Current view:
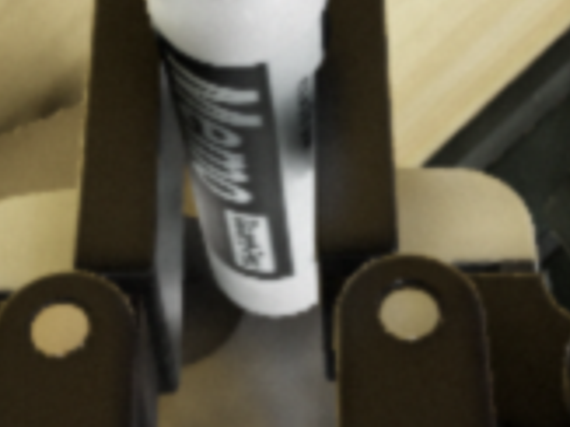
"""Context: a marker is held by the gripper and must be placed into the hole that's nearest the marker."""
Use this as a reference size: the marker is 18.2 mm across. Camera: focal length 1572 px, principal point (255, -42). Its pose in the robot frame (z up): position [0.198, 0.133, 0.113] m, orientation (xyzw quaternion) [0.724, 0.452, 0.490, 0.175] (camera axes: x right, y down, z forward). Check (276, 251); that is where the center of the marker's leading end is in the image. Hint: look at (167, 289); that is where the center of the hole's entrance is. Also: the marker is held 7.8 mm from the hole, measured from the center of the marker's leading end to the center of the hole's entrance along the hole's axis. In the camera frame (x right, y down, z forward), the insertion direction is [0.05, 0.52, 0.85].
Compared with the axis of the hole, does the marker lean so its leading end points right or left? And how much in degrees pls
right, 1 deg

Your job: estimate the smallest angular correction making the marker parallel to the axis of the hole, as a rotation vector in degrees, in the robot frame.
[0, -3, -3]

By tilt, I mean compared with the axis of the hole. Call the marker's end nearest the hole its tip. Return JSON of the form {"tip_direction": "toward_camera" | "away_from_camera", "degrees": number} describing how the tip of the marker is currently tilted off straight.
{"tip_direction": "away_from_camera", "degrees": 4}

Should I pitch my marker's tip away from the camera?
No.

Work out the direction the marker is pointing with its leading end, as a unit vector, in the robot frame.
[1.00, -0.03, -0.05]

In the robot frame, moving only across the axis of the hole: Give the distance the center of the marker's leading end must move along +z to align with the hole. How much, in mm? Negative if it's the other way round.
-6.7

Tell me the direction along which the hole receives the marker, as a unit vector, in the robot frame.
[1.00, -0.08, 0.00]

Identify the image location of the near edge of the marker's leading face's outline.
(290, 316)

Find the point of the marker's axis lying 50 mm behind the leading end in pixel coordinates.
(256, 112)

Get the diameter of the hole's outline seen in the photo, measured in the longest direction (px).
163 px

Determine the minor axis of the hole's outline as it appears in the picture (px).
152 px

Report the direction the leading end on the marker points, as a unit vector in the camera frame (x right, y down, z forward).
[0.06, 0.46, 0.88]

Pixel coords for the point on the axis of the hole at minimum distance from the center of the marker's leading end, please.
(162, 269)

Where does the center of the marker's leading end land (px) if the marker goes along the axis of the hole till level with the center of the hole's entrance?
(278, 271)

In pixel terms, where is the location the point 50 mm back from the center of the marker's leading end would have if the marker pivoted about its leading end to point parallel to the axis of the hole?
(260, 84)
